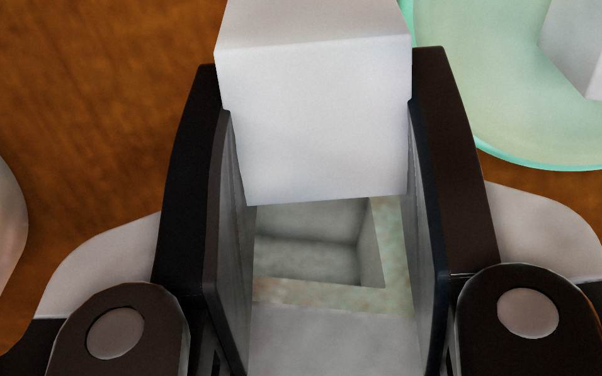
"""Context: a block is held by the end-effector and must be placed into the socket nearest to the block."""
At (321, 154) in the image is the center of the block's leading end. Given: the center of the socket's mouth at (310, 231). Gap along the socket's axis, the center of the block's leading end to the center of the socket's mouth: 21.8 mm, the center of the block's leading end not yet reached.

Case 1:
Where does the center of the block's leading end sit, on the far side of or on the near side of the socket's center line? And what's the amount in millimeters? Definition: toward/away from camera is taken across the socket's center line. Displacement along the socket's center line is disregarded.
near side, 7.1 mm

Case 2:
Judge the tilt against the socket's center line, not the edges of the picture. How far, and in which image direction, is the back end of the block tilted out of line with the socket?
14° to the left

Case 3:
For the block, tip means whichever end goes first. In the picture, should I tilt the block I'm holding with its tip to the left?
Yes

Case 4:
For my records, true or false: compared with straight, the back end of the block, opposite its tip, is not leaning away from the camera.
True
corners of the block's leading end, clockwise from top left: (250, 121), (387, 110), (411, 195), (239, 208)
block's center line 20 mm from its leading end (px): (311, 37)
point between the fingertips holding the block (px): (321, 111)
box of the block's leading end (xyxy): [239, 110, 411, 208]
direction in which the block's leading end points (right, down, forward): [0.09, 0.85, 0.52]
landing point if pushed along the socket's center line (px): (299, 255)
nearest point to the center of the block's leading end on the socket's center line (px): (332, 133)
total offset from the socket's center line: 7.1 mm
